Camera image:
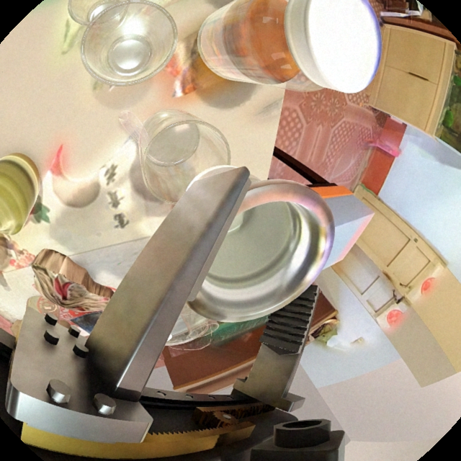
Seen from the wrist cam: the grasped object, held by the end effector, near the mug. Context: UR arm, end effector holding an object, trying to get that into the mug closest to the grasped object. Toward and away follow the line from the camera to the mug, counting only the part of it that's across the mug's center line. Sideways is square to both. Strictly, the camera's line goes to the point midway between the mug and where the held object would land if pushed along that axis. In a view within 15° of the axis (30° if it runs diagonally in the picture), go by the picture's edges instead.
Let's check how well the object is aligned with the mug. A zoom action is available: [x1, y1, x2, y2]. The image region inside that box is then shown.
[70, 110, 310, 350]
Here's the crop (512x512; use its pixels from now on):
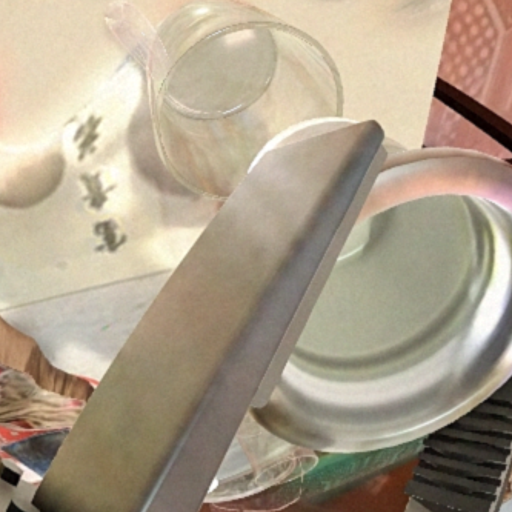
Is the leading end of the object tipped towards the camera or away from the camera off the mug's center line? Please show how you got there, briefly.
Leading end at (323, 196)
50 mm back along its center line: (380, 279)
If it were straight, that would be at (401, 304)
The difference has a component of 26.6 px towards the camera
At about 2.15 px/mm, that's 26.6 / 2.15 = 12.4 mm
Its rear end leans asin(12.4 / 50) = 14° that way, so its leading end points away from the camera
Final answer: away
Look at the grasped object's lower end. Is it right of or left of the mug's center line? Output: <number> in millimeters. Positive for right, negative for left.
+4.4
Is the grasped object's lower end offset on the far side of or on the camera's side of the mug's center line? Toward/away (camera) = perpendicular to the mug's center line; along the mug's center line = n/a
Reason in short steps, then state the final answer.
Leading end at (323, 196), mug at (253, 119)
Gap along the axis ≈ 36.1 mm
Pushed straight in, it lands at (287, 146)
Its miss has a component of 41.7 px away from the camera
Scale that way ≈ 2.22 px/mm
Offset = 41.7 / 2.22 = 18.8 mm
Final answer: far side
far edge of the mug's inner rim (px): (296, 178)
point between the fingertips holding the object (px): (434, 298)
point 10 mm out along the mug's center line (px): (261, 130)
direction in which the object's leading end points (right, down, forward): [-0.31, -0.50, 0.81]
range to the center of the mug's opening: 16.3 cm
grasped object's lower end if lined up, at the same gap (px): (285, 167)
